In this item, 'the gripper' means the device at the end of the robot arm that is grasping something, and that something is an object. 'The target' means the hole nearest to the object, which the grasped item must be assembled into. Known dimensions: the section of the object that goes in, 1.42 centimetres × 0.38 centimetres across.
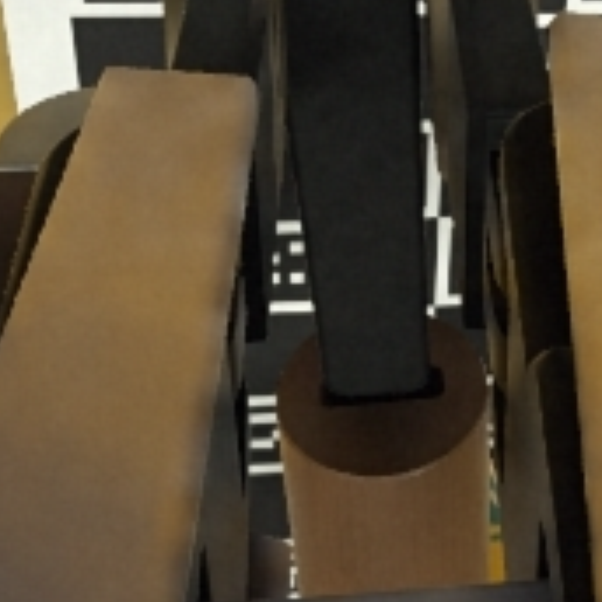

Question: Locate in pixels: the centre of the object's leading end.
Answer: (379, 386)

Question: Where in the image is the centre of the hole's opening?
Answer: (382, 386)

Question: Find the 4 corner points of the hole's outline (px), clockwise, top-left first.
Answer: (319, 376), (442, 364), (445, 396), (319, 408)

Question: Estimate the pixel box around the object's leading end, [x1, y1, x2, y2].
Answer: [331, 370, 427, 402]

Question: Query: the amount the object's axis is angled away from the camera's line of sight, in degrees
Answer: 42°

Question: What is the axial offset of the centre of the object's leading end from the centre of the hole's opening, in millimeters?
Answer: 3.1 mm

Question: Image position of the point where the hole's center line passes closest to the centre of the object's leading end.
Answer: (381, 368)

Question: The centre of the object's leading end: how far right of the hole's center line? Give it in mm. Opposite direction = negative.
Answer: -0.4

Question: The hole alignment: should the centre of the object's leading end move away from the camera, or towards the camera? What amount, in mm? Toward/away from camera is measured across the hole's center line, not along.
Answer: away, 2.8 mm

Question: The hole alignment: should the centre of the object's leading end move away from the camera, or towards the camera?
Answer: away

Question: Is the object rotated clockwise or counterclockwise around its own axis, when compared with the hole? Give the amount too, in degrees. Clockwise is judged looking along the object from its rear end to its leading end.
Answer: 0°

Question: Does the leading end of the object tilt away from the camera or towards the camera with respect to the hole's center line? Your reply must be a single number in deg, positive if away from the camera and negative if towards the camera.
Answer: -1

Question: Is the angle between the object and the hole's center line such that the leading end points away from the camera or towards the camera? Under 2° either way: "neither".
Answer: neither
